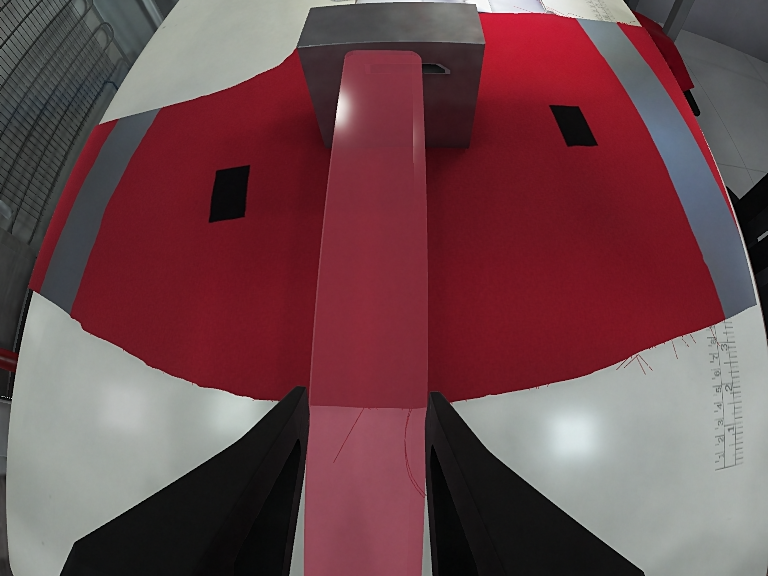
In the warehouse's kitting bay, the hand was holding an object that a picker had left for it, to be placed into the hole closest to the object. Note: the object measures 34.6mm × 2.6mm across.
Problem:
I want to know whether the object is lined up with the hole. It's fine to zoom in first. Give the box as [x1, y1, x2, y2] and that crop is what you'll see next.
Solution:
[190, 0, 590, 400]
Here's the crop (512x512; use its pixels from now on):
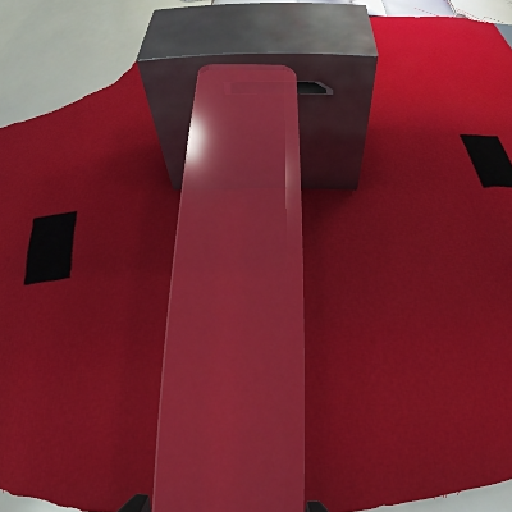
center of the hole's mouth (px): (278, 87)
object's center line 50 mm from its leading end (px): (242, 166)
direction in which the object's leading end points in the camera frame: [0.03, -0.95, 0.32]
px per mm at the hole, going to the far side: 1.9
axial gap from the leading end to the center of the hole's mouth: 0.83 cm
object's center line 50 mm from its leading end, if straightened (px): (239, 162)
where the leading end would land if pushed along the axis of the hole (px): (248, 54)
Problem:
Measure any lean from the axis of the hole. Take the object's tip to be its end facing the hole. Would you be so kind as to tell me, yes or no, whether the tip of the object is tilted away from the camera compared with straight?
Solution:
No
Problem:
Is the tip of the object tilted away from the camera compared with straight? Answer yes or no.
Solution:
no
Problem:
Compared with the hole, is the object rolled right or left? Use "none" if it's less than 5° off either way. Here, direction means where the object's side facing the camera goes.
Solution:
none
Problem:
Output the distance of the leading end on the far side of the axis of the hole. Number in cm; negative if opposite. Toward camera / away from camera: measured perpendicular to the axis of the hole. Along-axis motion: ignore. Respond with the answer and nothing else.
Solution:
-1.56
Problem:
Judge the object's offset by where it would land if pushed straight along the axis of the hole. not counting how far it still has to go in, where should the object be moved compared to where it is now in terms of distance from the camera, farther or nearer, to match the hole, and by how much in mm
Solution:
farther, 15.6 mm
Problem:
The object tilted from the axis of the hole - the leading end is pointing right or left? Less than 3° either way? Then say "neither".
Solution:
neither
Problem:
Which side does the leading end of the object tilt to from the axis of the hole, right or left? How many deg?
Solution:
left, 1°
